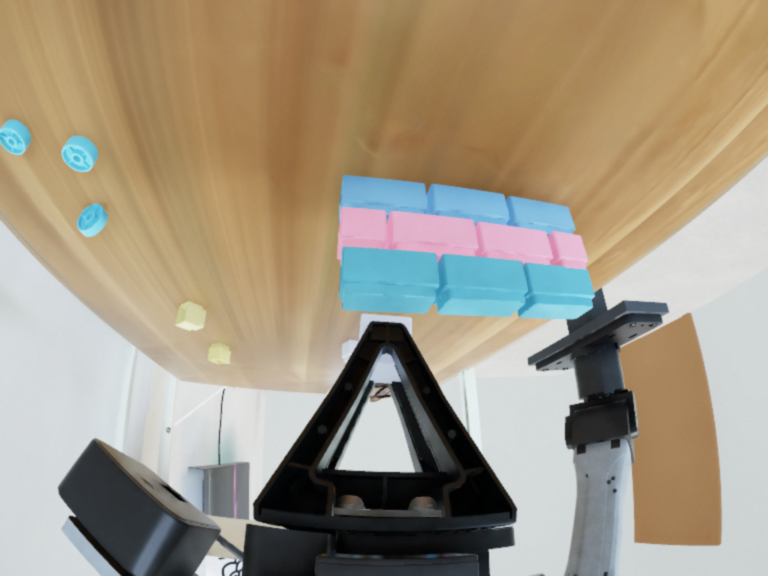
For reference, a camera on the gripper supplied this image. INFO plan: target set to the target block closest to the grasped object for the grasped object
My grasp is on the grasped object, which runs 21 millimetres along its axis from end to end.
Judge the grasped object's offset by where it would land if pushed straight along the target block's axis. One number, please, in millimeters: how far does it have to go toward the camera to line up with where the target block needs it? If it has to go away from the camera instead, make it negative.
+4.1 mm
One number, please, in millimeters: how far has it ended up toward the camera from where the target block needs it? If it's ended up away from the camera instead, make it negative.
-4.1 mm
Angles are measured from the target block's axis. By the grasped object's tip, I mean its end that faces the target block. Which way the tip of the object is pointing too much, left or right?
It points too much to the right.
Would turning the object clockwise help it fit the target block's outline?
Yes.
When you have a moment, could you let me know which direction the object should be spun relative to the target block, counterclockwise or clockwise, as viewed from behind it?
Clockwise
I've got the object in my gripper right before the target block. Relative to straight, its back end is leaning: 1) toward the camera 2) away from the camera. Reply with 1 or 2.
1
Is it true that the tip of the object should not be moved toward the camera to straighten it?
No
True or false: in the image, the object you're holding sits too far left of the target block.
True
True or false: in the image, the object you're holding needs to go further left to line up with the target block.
False
